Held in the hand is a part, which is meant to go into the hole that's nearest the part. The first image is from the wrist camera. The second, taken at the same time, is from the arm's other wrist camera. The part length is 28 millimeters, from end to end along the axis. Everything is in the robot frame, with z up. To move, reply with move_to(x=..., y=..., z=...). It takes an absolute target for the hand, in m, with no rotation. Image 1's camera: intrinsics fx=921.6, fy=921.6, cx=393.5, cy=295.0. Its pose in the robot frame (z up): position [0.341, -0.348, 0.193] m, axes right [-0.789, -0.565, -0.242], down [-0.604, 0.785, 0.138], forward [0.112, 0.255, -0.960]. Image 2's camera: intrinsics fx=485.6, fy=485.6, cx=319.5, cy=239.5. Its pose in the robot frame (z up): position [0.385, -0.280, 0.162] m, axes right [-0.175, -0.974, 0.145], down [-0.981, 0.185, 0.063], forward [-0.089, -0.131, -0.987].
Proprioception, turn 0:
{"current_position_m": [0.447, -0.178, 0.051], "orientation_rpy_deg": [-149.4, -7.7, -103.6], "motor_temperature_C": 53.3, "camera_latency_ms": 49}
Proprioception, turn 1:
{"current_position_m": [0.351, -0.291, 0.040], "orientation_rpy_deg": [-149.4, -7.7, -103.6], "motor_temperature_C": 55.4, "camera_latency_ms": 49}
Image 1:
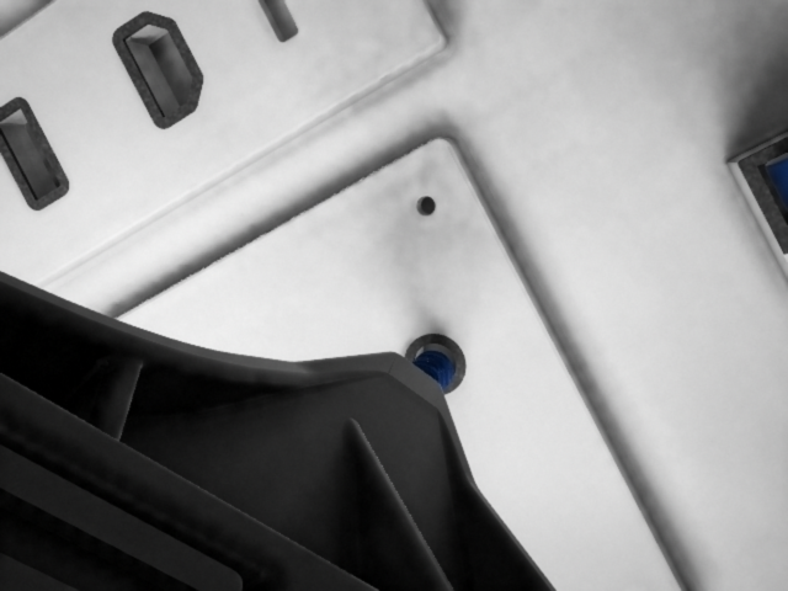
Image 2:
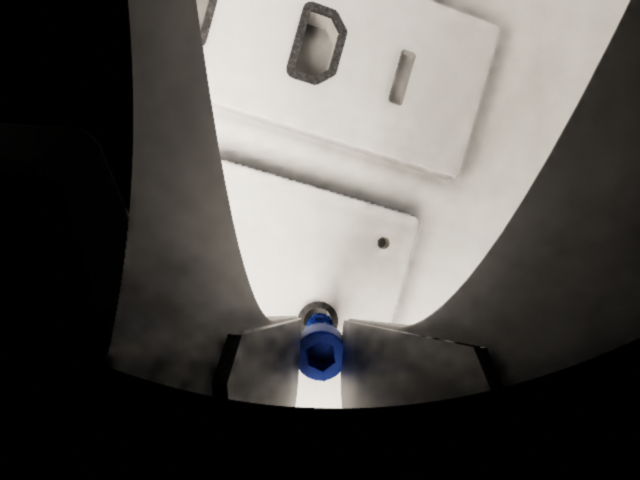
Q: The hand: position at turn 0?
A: [0.447, -0.178, 0.051]

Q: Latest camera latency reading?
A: 49 ms
